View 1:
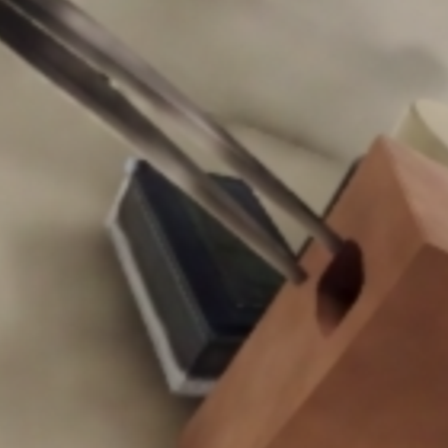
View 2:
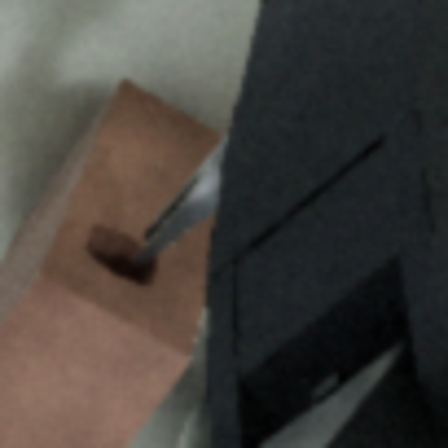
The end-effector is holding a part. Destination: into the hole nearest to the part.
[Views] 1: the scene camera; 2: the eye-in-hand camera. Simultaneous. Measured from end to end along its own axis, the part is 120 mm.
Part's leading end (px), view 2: (139, 249)
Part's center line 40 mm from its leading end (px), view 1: (41, 26)

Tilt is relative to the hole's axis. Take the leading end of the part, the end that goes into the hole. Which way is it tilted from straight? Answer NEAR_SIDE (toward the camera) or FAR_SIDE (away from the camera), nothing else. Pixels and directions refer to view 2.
FAR_SIDE

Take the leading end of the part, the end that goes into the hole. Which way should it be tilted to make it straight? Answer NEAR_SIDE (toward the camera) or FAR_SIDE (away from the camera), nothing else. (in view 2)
NEAR_SIDE
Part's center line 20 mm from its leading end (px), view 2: (218, 180)

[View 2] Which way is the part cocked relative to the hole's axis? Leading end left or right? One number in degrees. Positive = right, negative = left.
-9

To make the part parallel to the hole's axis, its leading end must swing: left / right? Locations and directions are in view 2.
Right
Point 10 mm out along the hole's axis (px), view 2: (158, 203)
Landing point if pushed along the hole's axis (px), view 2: (130, 262)
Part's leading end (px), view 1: (321, 265)
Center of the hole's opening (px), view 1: (338, 286)
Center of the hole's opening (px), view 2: (122, 254)
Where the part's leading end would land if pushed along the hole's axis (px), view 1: (340, 273)
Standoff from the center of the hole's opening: 2.5 mm
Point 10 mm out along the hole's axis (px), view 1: (260, 252)

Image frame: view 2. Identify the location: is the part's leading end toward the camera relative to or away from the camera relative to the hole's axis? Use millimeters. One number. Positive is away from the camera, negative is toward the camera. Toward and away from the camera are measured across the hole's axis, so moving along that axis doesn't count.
-0.4

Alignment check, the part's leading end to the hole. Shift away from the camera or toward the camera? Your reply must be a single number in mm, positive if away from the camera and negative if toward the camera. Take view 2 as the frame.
0.4

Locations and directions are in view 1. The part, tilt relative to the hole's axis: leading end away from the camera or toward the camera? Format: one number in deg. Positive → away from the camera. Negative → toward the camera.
2
